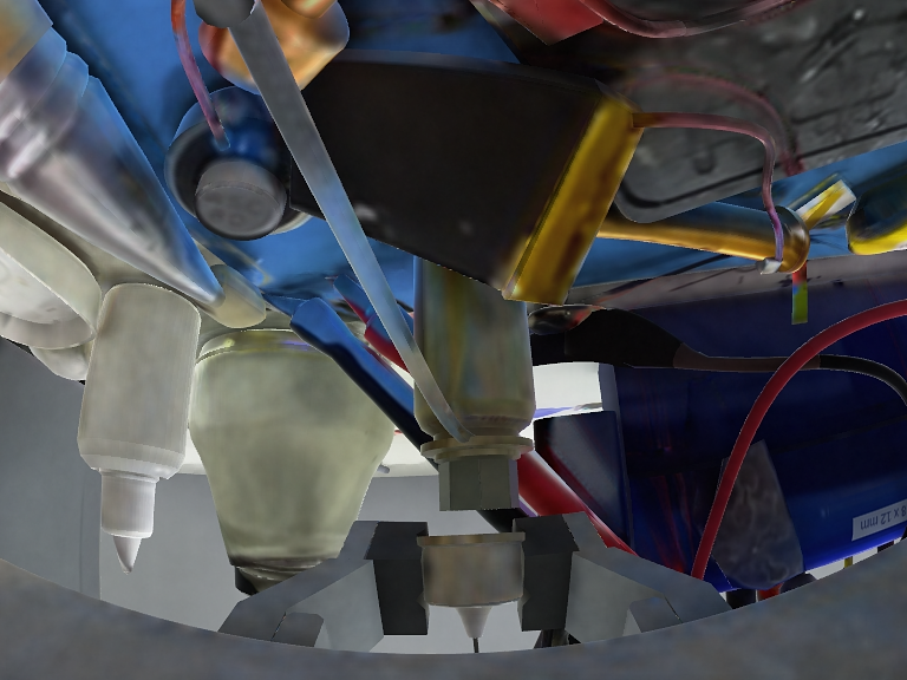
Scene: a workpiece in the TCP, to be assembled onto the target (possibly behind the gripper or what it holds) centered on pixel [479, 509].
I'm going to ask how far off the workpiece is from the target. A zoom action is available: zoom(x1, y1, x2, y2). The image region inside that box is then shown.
zoom(350, 450, 580, 680)
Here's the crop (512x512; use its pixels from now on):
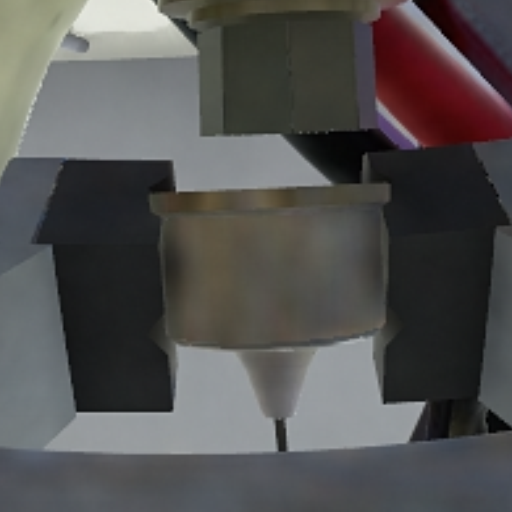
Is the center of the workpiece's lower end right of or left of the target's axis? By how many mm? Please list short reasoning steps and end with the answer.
Leading end at x=269, y=191, target at x=289, y=133
Gap along the axis ≈ 4.8 mm
Pushed straight on, it lands at x=267, y=134
Its miss has a component of 22.5 px left
Scale that way ≈ 12.5 px/mm
Offset = 22.5 / 12.5 = 1.8 mm
So: Left, 1.8 mm
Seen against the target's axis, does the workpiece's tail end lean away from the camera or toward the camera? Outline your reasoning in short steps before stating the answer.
If it were straight, the workpiece would be seen about 93° from end-on
It's seen about 89° from end-on
Its tail end leans 93 - 89 = 4° toward the camera, so its leading end points away from the camera
So: Toward
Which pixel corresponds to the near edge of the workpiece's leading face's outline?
x=267, y=188
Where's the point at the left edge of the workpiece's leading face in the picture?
x=149, y=194
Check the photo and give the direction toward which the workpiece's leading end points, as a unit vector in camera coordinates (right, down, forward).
[-0.04, -0.90, 0.44]
